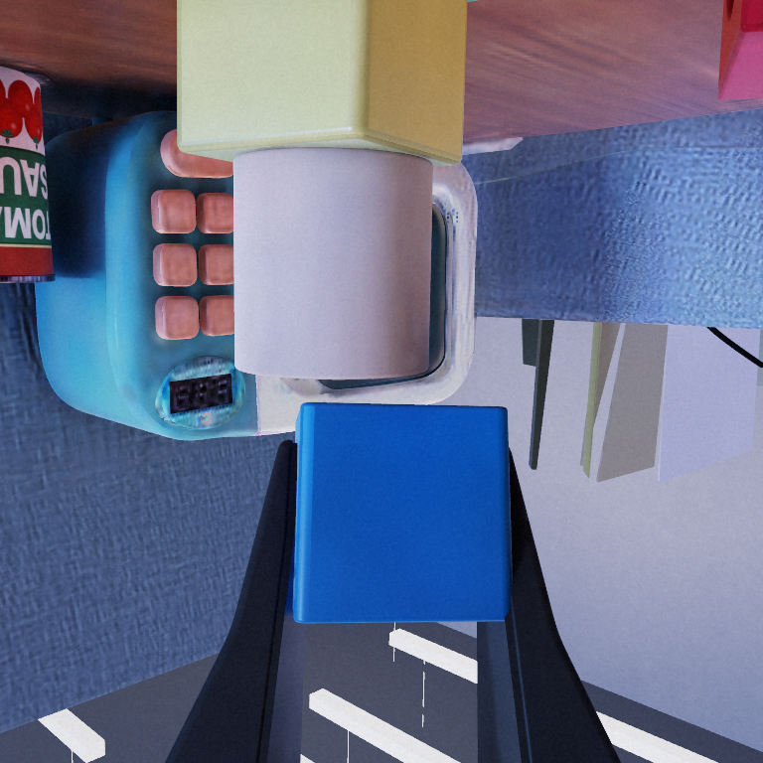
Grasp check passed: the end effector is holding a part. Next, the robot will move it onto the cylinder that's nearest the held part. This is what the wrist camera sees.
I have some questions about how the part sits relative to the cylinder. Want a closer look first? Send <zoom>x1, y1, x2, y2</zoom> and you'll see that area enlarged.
<zoom>170, 220, 630, 680</zoom>
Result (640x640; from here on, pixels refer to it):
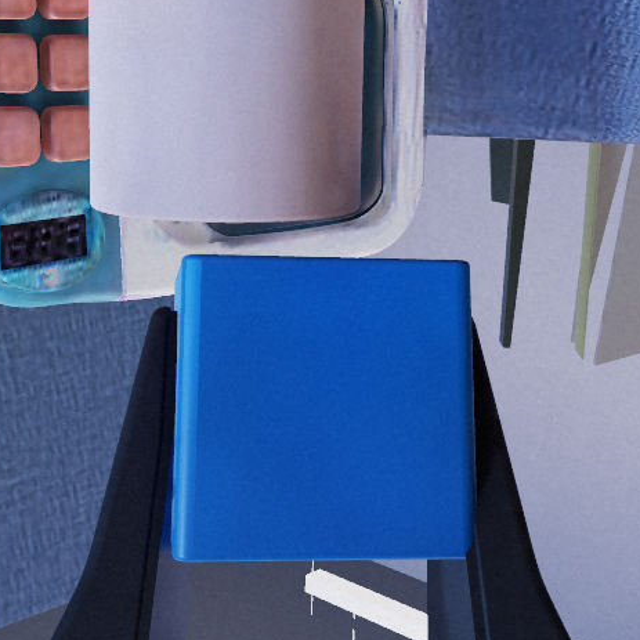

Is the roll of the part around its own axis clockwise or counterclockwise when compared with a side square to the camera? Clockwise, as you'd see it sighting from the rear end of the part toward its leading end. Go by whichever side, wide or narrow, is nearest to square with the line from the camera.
Clockwise
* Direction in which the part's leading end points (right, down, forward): [0.01, -0.99, 0.14]
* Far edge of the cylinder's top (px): [230, 193]
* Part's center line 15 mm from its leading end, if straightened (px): [307, 403]

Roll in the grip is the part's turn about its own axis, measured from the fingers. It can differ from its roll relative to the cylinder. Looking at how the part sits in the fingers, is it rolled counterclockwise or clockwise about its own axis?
Clockwise

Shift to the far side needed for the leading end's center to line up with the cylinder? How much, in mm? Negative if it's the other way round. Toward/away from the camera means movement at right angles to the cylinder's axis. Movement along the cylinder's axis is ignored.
-3
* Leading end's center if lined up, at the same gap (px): [225, 274]
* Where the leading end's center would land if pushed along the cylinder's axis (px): [311, 204]
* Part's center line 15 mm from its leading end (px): [309, 408]
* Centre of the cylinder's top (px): [226, 206]

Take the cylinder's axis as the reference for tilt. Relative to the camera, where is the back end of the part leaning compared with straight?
Toward the camera

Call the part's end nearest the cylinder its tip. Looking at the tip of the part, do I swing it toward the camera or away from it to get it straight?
Toward
